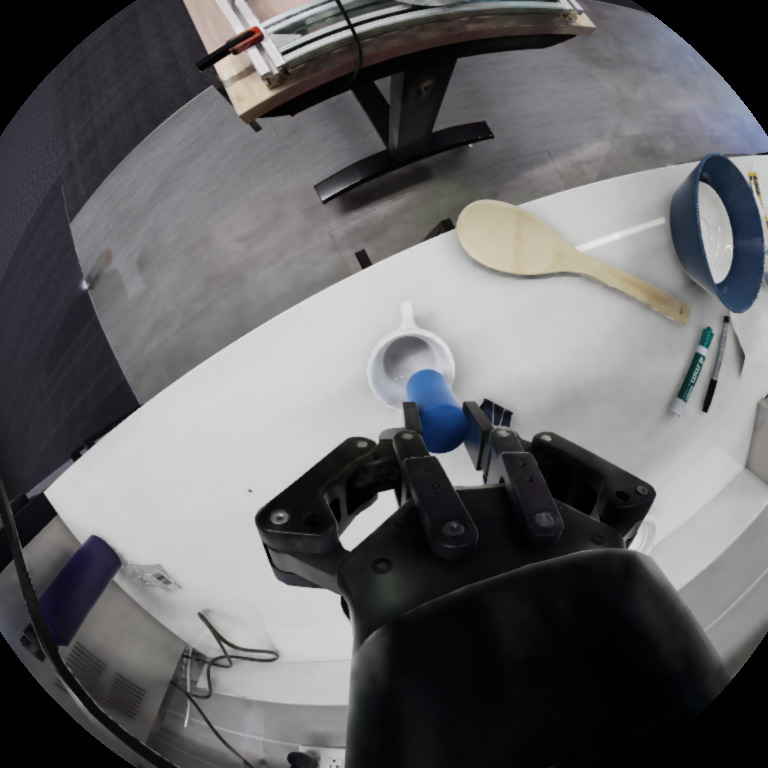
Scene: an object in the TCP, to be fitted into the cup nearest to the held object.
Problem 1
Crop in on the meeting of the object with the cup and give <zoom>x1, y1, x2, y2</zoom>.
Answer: <zoom>330, 310, 500, 480</zoom>
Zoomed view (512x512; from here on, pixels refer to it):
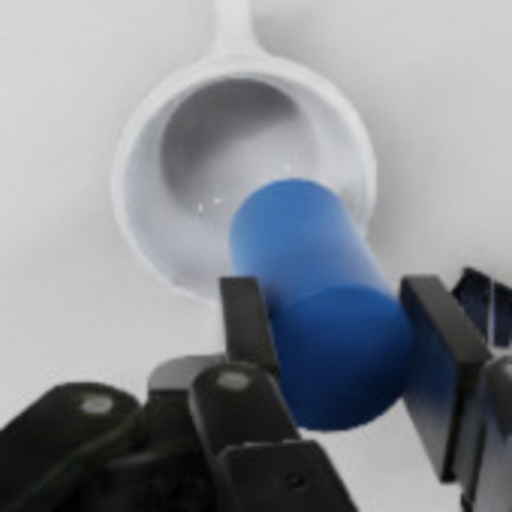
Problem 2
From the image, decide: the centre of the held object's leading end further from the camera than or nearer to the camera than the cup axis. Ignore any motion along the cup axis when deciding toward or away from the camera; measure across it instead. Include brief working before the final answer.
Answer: Leading end at [291, 238], cup at [247, 194]
Gap along the axis ≈ 5.3 mm
Pushed straight in, it lands at [288, 230]
Its miss has a component of 47.3 px further from the camera
Scale that way ≈ 4.04 px/mm
Offset = 47.3 / 4.04 = 11.7 mm
Final answer: Further
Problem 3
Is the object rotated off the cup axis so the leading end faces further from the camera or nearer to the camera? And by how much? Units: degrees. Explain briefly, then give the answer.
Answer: If it were straight, the object would be seen about 21° from end-on
It's seen about 22° from end-on
Its tail end leans 22 - 21 = 1° further from the camera, so its leading end points nearer to the camera
Final answer: Nearer, 1°
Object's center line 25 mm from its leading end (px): [307, 280]
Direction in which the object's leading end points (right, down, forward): [-0.01, -0.34, 0.94]
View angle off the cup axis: 17°
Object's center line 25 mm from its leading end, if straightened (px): [305, 278]
